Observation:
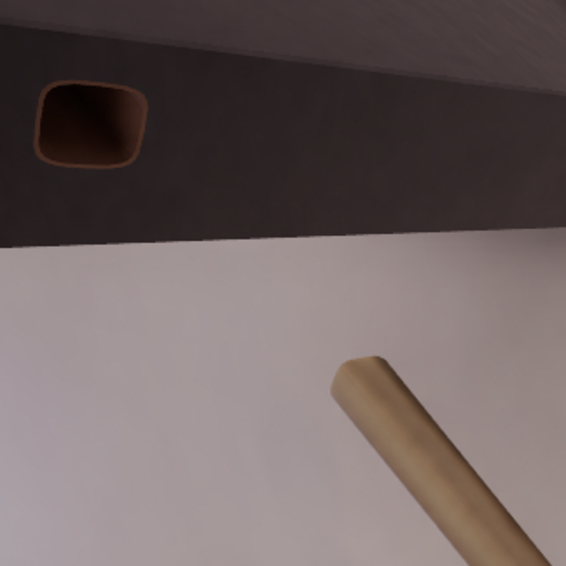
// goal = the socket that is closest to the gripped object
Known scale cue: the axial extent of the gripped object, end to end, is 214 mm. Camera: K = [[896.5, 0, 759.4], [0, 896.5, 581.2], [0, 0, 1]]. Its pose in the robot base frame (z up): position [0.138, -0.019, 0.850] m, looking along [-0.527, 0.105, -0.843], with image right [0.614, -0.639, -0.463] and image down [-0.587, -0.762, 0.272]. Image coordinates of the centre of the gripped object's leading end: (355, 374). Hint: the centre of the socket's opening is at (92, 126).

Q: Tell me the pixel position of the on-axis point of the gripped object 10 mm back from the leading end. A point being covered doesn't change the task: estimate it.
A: (431, 468)
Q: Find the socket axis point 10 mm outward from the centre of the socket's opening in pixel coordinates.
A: (161, 213)
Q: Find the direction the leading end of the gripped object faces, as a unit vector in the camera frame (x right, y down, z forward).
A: [-0.64, -0.77, 0.07]
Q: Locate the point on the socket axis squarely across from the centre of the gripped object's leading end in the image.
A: (311, 403)
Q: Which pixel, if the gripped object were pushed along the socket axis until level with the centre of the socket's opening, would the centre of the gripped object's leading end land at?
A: (136, 101)
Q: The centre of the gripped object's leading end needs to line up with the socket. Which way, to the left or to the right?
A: Left
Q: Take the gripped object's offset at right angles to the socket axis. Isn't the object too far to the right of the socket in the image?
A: Yes
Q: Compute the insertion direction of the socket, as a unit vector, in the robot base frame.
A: [0.00, 1.00, 0.00]
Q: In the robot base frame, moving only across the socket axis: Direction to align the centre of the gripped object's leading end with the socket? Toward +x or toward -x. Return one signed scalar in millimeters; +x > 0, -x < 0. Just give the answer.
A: -3.0
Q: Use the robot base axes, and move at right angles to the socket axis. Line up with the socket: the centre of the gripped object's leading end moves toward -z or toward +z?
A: +z
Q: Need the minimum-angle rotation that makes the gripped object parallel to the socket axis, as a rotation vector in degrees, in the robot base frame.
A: [-1, 0, 1]
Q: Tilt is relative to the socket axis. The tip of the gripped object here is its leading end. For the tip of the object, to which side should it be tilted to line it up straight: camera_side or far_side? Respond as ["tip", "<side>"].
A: ["tip", "far_side"]
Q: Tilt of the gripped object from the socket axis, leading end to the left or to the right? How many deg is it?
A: 0 deg
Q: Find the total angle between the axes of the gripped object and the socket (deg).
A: 2
